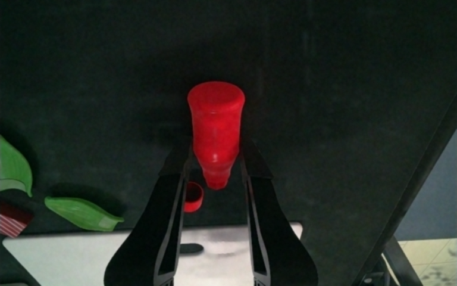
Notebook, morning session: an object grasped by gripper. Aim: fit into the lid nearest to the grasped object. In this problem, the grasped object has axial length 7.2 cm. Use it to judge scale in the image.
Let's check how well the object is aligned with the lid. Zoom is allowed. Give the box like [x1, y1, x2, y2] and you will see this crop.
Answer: [160, 130, 270, 240]
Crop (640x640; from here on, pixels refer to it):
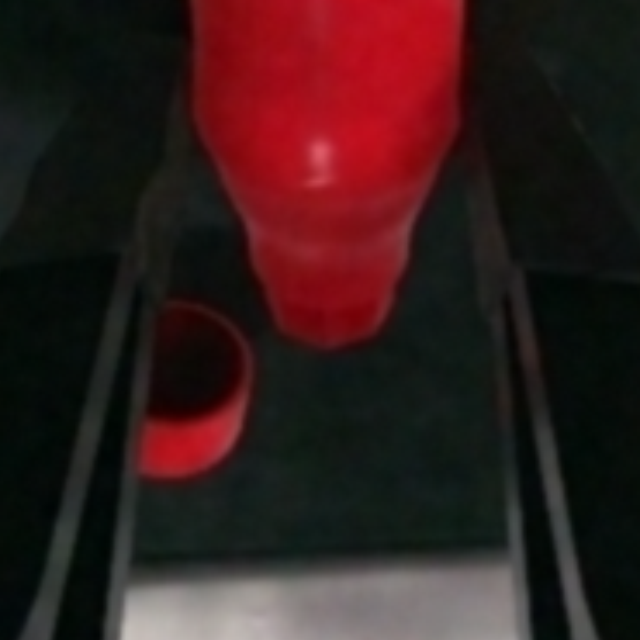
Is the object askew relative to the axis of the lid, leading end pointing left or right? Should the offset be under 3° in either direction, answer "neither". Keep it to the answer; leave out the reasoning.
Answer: right
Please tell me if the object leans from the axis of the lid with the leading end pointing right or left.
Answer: right
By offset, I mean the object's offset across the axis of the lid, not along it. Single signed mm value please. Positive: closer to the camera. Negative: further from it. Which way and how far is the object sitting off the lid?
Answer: -2
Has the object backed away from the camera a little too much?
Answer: Yes
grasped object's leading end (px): x=329, y=298
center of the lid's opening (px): x=174, y=361
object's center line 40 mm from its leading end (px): x=328, y=49
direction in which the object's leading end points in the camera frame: [-0.03, 0.76, 0.65]
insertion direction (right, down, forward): [-0.20, 0.75, 0.64]
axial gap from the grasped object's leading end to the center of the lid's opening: 15 mm
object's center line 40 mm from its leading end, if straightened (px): x=392, y=56
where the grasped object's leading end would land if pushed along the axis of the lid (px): x=310, y=373
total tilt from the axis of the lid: 10°
